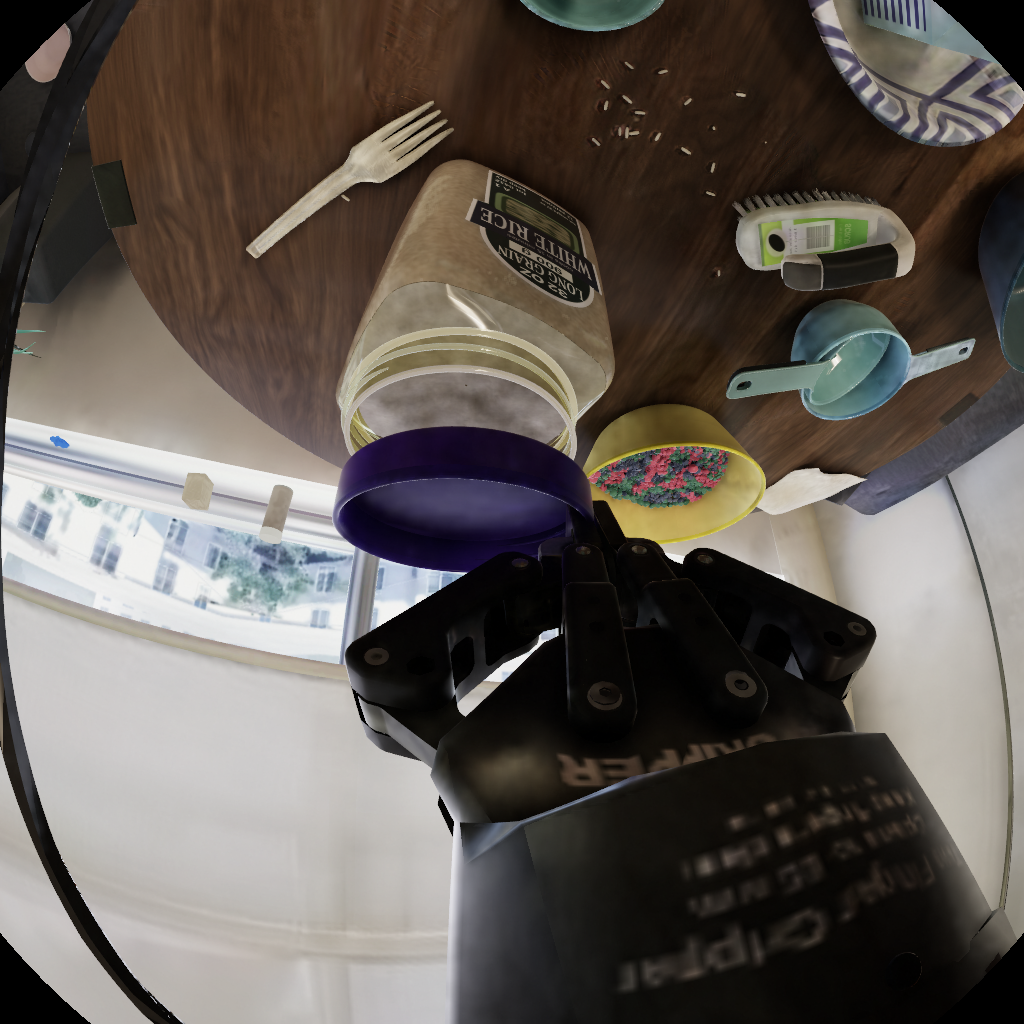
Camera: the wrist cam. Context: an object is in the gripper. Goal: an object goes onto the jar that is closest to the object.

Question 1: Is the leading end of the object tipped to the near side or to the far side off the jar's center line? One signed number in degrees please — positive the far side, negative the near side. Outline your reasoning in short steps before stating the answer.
Leading end at (465, 494)
10 mm back along its center line: (464, 519)
If it were straight, that would be at (463, 518)
The difference has a component of 0.8 px to the far side
At about 1.23 px/mm, that's 0.8 / 1.23 = 0.7 mm
Its back end leans asin(0.7 / 10) = 4° that way, so its leading end points to the near side
Final answer: -4
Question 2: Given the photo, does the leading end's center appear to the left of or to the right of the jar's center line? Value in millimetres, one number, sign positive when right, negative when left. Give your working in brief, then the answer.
Leading end at (465, 494), jar at (458, 451)
Gap along the axis ≈ 13.8 mm
Pushed straight on, it lands at (468, 463)
Its miss has a component of 10.9 px right
Scale that way ≈ 2.63 px/mm
Offset = 10.9 / 2.63 = 4.1 mm
Final answer: 4.1
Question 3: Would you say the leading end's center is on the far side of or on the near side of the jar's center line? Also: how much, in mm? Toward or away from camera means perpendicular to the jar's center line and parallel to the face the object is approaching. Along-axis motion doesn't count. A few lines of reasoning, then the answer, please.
Leading end at (465, 494), jar at (458, 451)
Gap along the axis ≈ 13.8 mm
Pushed straight on, it lands at (468, 463)
Its miss has a component of 11.2 px to the far side
Scale that way ≈ 1.47 px/mm
Offset = 11.2 / 1.47 = 7.6 mm
Final answer: 7.6 mm to the far side
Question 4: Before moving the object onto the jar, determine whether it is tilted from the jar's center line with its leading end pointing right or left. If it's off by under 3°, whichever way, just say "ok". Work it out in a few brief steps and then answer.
Leading end at (465, 494)
10 mm back along its center line: (464, 519)
If it were straight, that would be at (463, 518)
The difference has a component of 0.9 px right
At about 2.76 px/mm, that's 0.9 / 2.76 = 0.3 mm
Its back end leans asin(0.3 / 10) = 2° that way, so its leading end points left
Final answer: ok
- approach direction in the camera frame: [0.02, -0.89, 0.46]
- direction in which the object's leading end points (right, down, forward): [0.00, -0.92, 0.40]
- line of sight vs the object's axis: 64°
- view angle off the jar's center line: 55°
